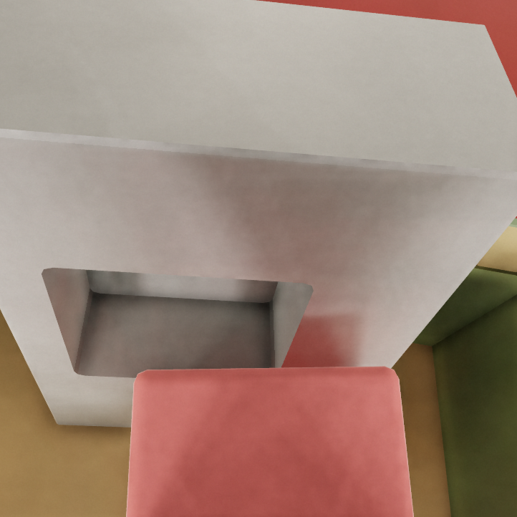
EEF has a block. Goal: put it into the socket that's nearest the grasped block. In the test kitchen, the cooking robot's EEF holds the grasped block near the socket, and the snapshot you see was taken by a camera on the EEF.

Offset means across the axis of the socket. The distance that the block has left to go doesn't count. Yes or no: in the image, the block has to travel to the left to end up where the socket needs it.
Yes
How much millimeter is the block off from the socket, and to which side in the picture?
24.3 mm to the right
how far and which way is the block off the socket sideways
24.3 mm right
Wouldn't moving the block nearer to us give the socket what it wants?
Yes
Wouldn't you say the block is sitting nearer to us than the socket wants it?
No
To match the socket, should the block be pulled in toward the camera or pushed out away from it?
Pulled in
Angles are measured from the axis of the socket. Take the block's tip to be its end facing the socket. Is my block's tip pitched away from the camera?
No.
